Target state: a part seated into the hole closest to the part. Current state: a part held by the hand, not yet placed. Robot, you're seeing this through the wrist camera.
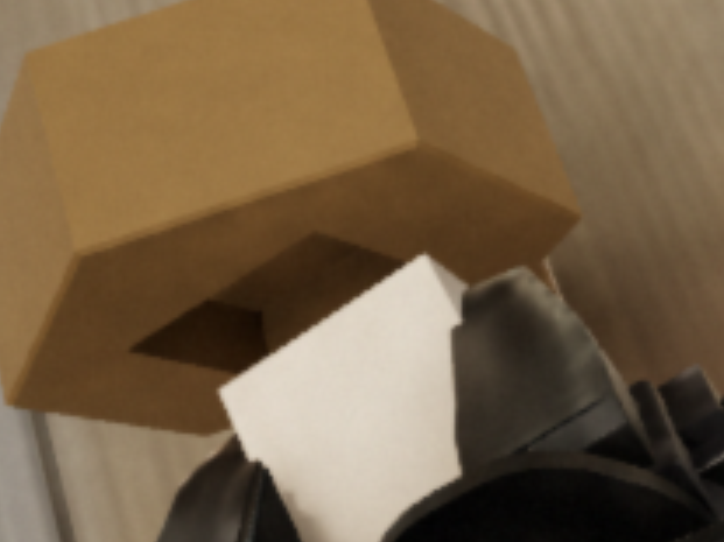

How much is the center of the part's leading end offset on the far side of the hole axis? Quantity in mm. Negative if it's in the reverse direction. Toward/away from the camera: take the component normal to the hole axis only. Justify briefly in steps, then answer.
Leading end at (371,352), hole at (295,314)
Gap along the axis ≈ 13.6 mm
Pushed straight in, it lands at (339,253)
Its miss has a component of 44.2 px towards the camera
Scale that way ≈ 3.25 px/mm
Offset = 44.2 / 3.25 = 13.6 mm
Final answer: -13.6
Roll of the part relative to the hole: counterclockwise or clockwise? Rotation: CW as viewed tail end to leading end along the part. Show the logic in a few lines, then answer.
Across its leading end, its midline runs from (275,415) to (471,287)
Matched to the hole, that would run from (287,418) to (461,282)
So it's rolled about 11° clockwise
Final answer: clockwise
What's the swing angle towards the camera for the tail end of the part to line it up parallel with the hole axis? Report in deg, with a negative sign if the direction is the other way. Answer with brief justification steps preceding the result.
If it were straight, the part would be seen about 69° from end-on
It's seen about 66° from end-on
Its tail end leans 69 - 66 = 3° towards the camera, so its leading end points away from the camera
Final answer: -3
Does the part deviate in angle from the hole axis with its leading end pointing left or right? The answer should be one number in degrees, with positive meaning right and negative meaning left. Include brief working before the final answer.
Leading end at (371,352)
10 mm back along its center line: (407,423)
If it were straight, that would be at (397,429)
The difference has a component of 11.4 px right
At about 8.66 px/mm, that's 11.4 / 8.66 = 1.3 mm
Its tail end leans asin(1.3 / 10) = 7° that way, so its leading end points left
Final answer: -7
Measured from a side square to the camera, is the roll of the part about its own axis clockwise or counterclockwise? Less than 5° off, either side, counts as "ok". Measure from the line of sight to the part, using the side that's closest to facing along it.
counterclockwise
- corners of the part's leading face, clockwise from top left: (216,389), (424,251), (513,319), (327,438)
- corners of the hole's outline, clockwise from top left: (125,350), (314,230), (456,279), (279,382)
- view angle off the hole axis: 67°
